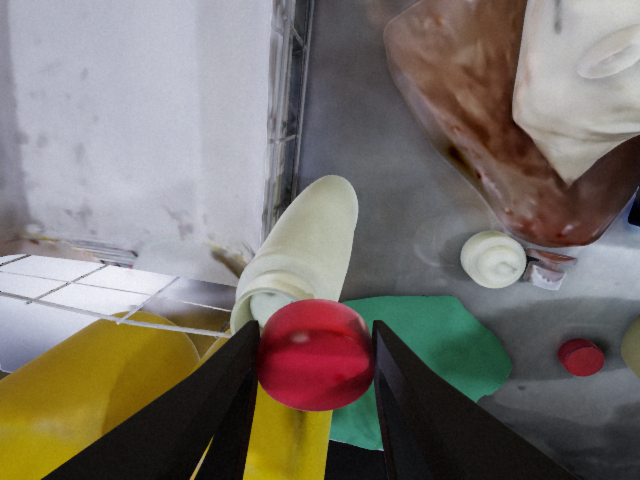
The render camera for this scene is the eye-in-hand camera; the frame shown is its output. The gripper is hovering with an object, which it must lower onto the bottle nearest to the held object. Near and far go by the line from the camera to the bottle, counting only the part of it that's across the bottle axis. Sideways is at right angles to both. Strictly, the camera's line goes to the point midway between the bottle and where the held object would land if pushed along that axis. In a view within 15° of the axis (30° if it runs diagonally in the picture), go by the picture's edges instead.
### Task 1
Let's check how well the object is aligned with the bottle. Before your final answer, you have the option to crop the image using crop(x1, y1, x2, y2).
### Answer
crop(170, 140, 510, 480)
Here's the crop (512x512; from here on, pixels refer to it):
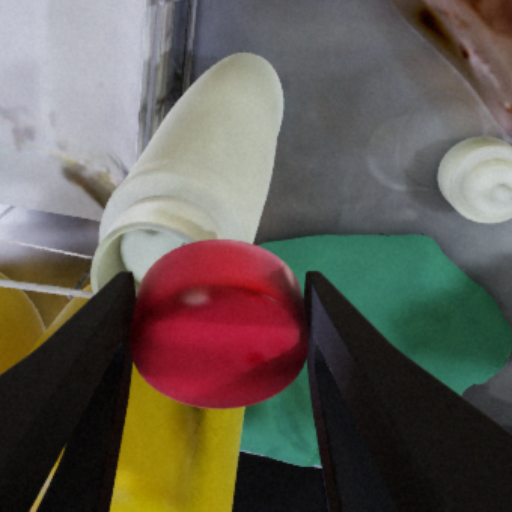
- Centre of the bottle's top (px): (152, 282)
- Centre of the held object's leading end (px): (219, 304)
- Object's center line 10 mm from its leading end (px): (219, 339)
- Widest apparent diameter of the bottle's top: 130 px
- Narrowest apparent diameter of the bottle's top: 112 px
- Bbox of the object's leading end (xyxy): [137, 238, 302, 361]
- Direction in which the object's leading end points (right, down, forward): [0.00, -0.45, 0.89]
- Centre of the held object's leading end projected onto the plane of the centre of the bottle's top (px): (224, 288)

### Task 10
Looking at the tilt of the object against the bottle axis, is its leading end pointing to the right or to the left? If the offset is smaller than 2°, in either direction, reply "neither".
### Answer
Left

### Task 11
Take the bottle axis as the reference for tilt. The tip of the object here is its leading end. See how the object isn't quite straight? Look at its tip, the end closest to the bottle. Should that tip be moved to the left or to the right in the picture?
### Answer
Right

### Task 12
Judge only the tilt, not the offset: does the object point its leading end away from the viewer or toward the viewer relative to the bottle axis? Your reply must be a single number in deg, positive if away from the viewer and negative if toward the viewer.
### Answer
-9

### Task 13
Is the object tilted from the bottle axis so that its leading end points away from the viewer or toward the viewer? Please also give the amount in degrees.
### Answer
9° toward

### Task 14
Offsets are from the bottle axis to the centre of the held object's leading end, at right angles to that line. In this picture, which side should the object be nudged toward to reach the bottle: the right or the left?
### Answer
It should be nudged toward the left.

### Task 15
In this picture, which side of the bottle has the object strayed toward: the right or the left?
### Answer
It has strayed toward the right.
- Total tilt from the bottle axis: 14°
